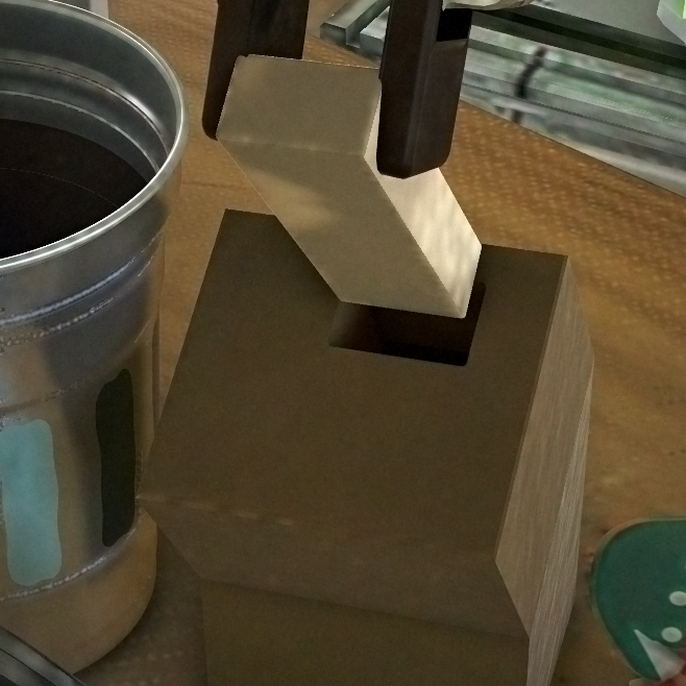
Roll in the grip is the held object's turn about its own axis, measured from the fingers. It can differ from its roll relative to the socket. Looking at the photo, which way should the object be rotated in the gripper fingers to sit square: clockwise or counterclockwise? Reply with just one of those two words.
clockwise
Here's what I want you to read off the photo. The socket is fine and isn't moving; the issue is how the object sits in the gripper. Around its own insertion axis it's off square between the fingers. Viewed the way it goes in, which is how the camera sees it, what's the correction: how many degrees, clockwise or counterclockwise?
5 degrees clockwise
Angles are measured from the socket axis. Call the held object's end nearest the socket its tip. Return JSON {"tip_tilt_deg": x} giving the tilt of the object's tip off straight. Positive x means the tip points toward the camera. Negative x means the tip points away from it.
{"tip_tilt_deg": -5}
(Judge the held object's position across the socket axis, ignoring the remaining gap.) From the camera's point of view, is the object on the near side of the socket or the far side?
The far side.
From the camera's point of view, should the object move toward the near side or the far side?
Toward the near side.
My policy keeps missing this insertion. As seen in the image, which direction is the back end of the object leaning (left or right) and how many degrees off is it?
Left, 5 degrees
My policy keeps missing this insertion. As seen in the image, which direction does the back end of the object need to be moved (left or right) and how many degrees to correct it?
Right, 5 degrees
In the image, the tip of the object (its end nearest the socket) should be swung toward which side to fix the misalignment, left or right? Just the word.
left
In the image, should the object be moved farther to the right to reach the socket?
No
